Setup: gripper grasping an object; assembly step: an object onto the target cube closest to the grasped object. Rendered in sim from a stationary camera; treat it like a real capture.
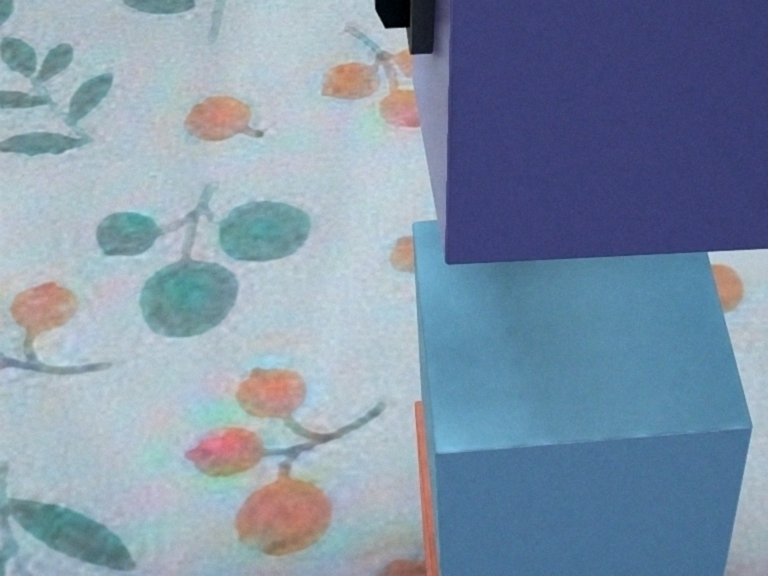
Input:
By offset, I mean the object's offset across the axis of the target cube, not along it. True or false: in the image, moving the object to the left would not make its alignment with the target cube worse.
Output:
True

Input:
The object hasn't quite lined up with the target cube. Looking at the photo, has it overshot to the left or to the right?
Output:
It has overshot to the right.

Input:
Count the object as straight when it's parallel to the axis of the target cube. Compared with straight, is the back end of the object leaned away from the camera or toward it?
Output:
Away from the camera

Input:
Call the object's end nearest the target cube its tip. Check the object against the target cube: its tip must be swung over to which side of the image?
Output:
Right

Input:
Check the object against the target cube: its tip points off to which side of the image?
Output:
Left

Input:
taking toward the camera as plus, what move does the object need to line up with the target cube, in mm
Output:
+11 mm

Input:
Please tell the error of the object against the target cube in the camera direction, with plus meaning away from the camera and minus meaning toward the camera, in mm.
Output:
+11 mm
